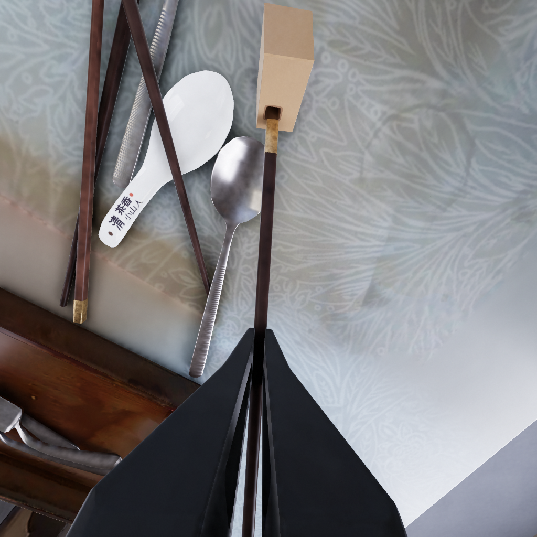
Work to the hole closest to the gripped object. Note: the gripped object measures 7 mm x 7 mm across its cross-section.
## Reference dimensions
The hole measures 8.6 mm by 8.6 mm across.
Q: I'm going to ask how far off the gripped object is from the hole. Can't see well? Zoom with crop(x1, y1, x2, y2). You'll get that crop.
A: crop(230, 70, 330, 170)
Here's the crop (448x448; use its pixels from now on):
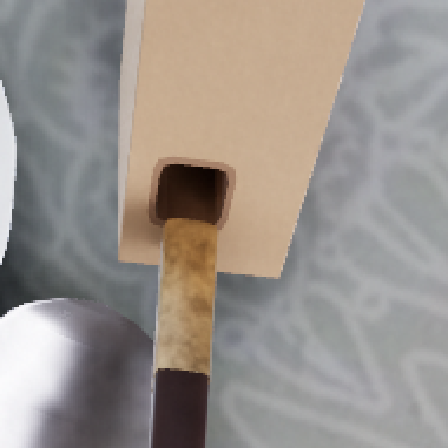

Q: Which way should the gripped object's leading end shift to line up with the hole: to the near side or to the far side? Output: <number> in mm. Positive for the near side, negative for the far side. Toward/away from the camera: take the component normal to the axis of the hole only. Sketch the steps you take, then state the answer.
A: Leading end at (189, 236), hole at (191, 196)
Gap along the axis ≈ 1.8 mm
Pushed straight in, it lands at (189, 223)
Its miss has a component of 27.8 px to the far side
Scale that way ≈ 6.64 px/mm
Offset = 27.8 / 6.64 = 4.2 mm
Answer: 4.2

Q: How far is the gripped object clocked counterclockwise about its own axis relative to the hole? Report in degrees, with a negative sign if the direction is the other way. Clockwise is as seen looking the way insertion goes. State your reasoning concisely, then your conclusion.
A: Across its leading end, its midline runs from (162, 232) to (216, 239)
Matched to the hole, that would run from (162, 231) to (216, 240)
So it's rolled about 1° counterclockwise
Answer: 1

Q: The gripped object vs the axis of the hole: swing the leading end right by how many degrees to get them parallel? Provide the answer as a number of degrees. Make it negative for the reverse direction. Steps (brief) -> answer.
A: Leading end at (189, 236)
20 mm back along its center line: (181, 374)
If it were straight, that would be at (189, 374)
The difference has a component of 8.6 px left
At about 8.01 px/mm, that's 8.6 / 8.01 = 1.1 mm
Its tail end leans asin(1.1 / 20) = 3° that way, so its leading end points right
Answer: -3
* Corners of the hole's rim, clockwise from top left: (161, 161), (231, 170), (218, 227), (153, 220)
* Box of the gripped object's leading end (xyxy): [159, 209, 220, 261]
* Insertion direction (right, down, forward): [0.00, -0.98, 0.18]
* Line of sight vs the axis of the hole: 45°
